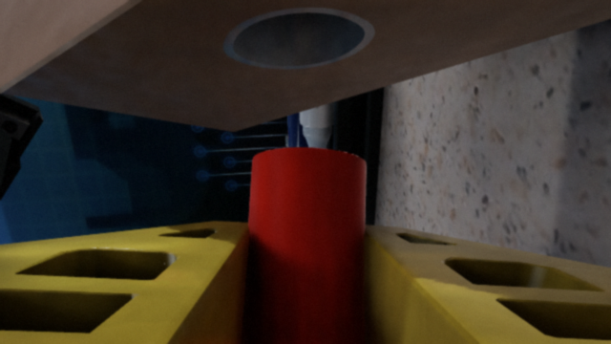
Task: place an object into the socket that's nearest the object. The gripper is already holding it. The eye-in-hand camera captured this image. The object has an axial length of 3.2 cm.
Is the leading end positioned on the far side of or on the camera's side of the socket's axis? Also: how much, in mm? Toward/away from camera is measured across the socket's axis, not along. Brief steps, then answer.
Leading end at [309, 161], socket at [298, 42]
Gap along the axis ≈ 16.9 mm
Pushed straight in, it lands at [299, 44]
Its miss has a component of 1.7 px away from the camera
Scale that way ≈ 2.86 px/mm
Offset = 1.7 / 2.86 = 0.6 mm
Final answer: 0.6 mm to the far side

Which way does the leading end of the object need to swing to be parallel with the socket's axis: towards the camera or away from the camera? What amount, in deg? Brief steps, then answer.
If it were straight, the object would be seen about 81° from end-on
It's seen about 76° from end-on
Its back end leans 81 - 76 = 5° towards the camera, so its leading end points away from the camera
Final answer: 5° towards

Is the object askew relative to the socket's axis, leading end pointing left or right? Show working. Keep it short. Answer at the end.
Leading end at [309, 161]
20 mm back along its center line: [302, 313]
If it were straight, that would be at [322, 312]
The difference has a component of 19.0 px left
At about 7.72 px/mm, that's 19.0 / 7.72 = 2.5 mm
Its back end leans asin(2.5 / 20) = 7° that way, so its leading end points right
Final answer: Right
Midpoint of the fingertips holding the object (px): [307, 246]
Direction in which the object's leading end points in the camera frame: [0.04, -0.98, 0.22]
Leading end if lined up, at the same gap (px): [308, 161]
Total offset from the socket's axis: 0.6 mm
